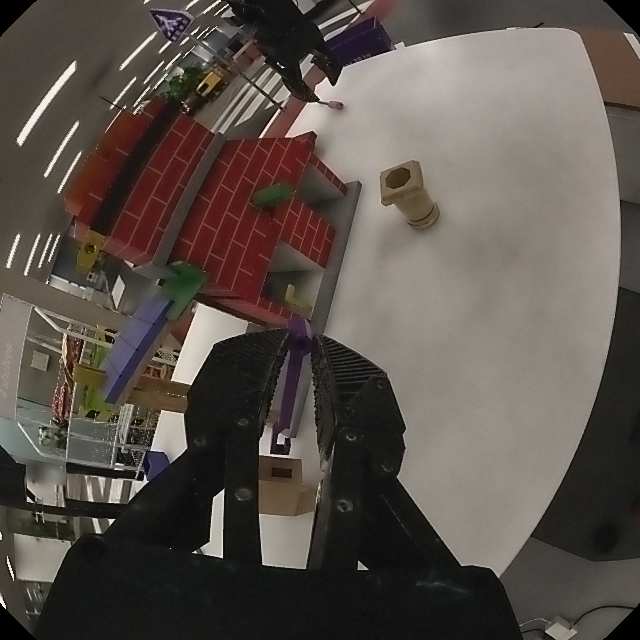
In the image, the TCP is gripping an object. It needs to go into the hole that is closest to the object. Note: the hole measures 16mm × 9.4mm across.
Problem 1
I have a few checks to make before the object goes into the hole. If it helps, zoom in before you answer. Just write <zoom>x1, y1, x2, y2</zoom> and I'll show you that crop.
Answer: <zoom>230, 400, 330, 500</zoom>
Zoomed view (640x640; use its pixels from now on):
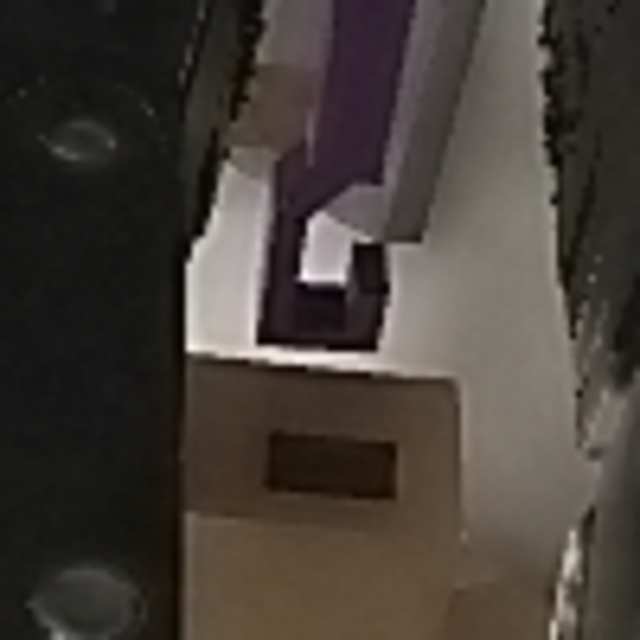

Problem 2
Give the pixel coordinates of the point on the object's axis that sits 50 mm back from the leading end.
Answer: (365, 29)

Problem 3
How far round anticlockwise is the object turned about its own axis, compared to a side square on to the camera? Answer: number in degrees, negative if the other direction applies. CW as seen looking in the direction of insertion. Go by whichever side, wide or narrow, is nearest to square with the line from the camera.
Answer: +8.9

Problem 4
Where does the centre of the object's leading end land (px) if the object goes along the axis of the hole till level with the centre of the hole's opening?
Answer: (305, 395)

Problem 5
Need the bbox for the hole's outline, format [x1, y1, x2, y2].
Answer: [264, 430, 397, 502]

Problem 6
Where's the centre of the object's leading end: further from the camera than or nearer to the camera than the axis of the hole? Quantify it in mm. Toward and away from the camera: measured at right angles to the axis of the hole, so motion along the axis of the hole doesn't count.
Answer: further, 11 mm

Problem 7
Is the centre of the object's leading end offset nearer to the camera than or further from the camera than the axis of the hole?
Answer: further

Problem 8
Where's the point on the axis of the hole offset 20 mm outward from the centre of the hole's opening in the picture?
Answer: (348, 367)

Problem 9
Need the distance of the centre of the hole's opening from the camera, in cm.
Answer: 23.9 cm

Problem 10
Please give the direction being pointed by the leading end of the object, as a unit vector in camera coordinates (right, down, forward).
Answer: [-0.19, 0.89, 0.41]

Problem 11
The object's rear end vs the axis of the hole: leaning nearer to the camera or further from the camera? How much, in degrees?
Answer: nearer, 1.5°

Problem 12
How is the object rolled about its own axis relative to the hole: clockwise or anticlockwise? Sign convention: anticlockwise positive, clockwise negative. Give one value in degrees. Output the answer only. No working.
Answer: +4.1

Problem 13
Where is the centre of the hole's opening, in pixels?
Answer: (331, 466)

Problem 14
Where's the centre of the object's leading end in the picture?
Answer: (315, 326)

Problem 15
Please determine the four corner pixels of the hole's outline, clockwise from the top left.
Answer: (268, 430), (397, 442), (397, 502), (264, 489)
